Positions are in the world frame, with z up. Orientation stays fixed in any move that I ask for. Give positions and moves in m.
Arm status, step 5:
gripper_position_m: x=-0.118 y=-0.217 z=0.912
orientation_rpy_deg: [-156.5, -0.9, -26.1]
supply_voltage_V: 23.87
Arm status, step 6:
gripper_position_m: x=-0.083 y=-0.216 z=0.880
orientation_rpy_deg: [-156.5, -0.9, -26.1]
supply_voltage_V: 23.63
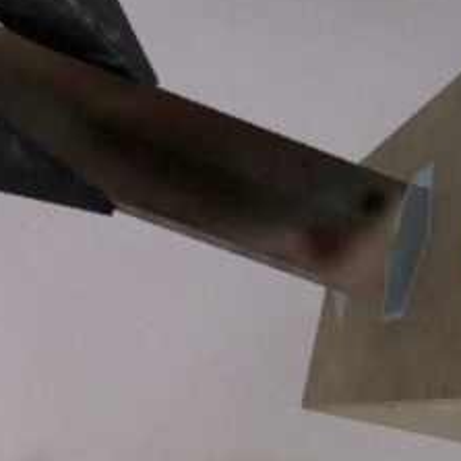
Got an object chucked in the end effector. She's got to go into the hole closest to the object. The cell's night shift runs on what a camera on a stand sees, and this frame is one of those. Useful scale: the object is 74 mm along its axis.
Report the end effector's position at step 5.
x=-0.118 y=-0.217 z=0.912

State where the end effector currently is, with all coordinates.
x=-0.083 y=-0.216 z=0.880
